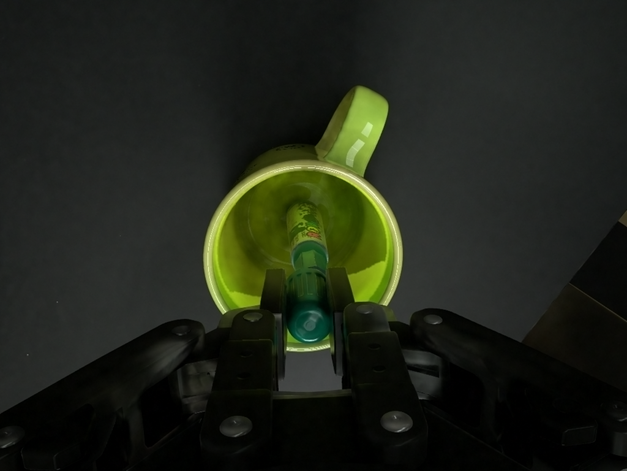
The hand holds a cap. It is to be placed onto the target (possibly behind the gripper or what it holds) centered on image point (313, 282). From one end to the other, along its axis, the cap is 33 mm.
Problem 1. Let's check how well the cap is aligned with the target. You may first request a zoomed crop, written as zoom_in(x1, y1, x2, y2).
zoom_in(250, 240, 350, 340)
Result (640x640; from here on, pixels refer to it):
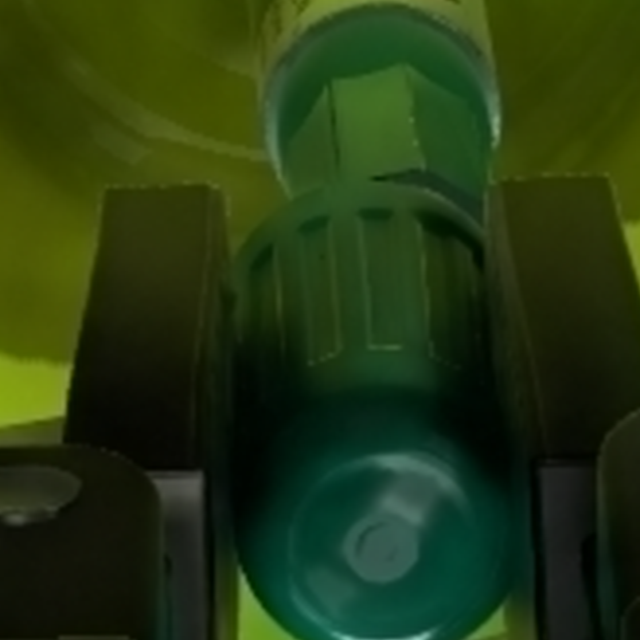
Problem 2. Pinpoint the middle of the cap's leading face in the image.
(366, 317)
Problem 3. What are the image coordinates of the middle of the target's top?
(404, 272)
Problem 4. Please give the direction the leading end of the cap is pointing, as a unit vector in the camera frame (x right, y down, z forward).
[-0.04, -0.24, 0.97]
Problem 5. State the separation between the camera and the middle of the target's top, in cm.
20.5 cm
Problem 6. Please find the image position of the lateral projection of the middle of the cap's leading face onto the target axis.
(406, 287)
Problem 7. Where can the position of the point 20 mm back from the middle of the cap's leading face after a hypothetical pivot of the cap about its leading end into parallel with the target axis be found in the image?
(381, 448)
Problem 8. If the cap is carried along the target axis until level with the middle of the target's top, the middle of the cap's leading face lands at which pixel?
(365, 302)
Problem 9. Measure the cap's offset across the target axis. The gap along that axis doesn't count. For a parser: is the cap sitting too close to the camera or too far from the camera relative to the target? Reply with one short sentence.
It is too far from the camera.
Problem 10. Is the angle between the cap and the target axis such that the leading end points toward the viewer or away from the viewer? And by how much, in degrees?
1° away
